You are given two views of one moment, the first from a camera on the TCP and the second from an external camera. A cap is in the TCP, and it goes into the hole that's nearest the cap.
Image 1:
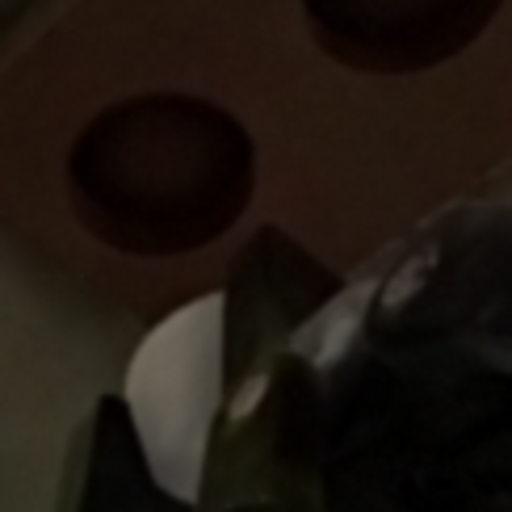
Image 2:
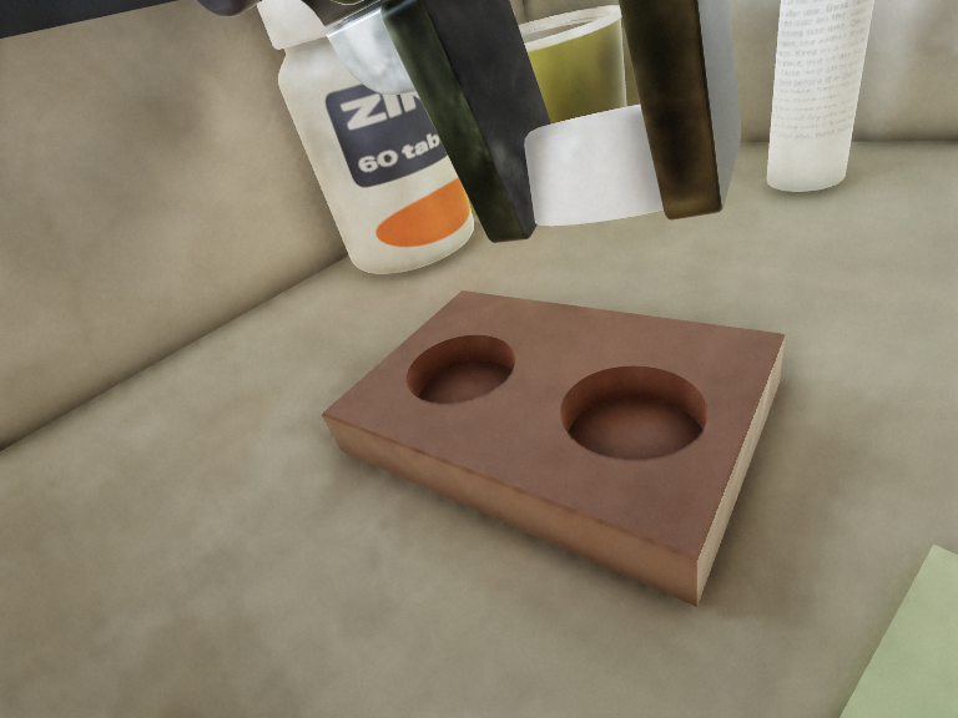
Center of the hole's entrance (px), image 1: (160, 177)
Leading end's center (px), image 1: (225, 363)
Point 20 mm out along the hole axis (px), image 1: (160, 266)
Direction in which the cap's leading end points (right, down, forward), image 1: [-0.27, -0.72, 0.64]
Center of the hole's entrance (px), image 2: (630, 408)
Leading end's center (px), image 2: (611, 210)
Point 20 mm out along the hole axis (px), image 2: (622, 318)
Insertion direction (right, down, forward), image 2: [0.23, 0.79, 0.57]
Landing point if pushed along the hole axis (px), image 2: (627, 380)
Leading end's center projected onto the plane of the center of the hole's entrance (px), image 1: (215, 195)
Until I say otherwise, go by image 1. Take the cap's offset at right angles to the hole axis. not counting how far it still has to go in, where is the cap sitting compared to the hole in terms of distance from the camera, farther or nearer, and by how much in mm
farther, 3.1 mm
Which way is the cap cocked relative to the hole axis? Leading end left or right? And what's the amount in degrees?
14° left
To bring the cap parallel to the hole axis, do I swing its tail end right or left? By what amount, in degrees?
14° left
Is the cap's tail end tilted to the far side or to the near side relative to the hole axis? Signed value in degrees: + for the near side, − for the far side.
-6
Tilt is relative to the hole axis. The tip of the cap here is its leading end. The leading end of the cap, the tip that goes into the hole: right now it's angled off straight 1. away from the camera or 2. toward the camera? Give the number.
2
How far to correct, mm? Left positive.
7.5 mm
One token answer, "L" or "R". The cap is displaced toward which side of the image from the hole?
R
